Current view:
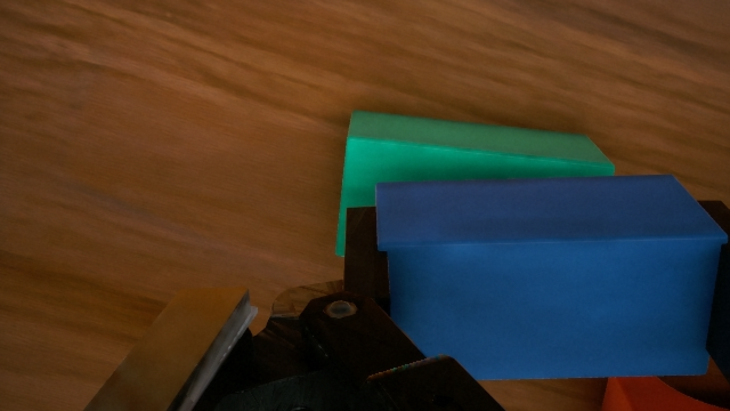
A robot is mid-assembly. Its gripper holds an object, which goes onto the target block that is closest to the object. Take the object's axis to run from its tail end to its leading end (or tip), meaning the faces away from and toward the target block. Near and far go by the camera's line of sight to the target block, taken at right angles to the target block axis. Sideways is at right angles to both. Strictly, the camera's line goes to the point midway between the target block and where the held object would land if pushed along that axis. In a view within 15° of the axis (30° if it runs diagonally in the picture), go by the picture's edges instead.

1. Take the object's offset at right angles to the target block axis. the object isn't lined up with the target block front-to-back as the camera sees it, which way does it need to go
forward, toward the camera
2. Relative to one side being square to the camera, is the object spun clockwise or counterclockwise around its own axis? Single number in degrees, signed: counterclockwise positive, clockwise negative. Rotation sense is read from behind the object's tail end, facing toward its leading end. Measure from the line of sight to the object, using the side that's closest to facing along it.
-22
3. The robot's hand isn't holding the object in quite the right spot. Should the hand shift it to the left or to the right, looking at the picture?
It should shift it to the left.
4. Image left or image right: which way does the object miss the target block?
Image right
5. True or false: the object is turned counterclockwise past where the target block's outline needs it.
True
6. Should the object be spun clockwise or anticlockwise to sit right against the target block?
clockwise
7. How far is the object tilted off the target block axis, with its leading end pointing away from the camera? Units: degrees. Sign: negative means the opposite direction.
-6
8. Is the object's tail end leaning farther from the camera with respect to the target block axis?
yes
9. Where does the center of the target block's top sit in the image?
(472, 212)
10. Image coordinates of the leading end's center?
(520, 241)
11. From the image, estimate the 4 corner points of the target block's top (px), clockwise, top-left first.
(346, 135), (617, 165), (592, 285), (334, 257)
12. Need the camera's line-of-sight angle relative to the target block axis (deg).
20°
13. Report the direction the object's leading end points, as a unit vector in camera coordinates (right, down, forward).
[-0.01, -0.40, 0.92]
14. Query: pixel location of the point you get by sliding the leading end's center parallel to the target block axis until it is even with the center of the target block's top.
(509, 214)
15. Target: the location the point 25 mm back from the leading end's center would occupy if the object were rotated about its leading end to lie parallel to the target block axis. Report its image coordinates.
(541, 290)
